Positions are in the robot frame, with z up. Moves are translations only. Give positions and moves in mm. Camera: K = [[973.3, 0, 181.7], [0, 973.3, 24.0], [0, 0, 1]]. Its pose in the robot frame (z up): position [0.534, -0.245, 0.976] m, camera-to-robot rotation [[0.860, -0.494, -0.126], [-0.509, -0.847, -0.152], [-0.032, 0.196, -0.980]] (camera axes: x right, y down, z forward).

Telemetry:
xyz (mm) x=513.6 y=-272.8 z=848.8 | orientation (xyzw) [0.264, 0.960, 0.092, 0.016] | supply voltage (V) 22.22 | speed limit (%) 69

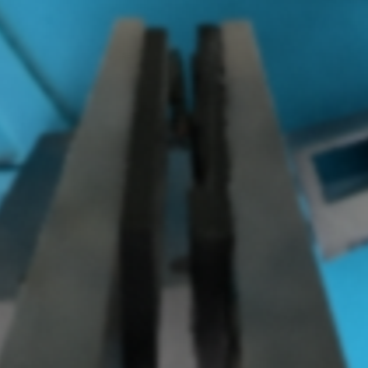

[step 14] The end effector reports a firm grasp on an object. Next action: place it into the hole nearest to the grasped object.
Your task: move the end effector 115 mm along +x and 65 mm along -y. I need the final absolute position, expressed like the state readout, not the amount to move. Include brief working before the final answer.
Now at x=513.6 y=-272.8 z=848.8
Move by x=115.0 y=-65.0 z=0.0
x: 513.6 + 115.0 = 628.6
y: -272.8 - 65.0 = -337.8
z: 848.8 + 0.0 = 848.8
Answer: x=628.6 y=-337.8 z=848.8
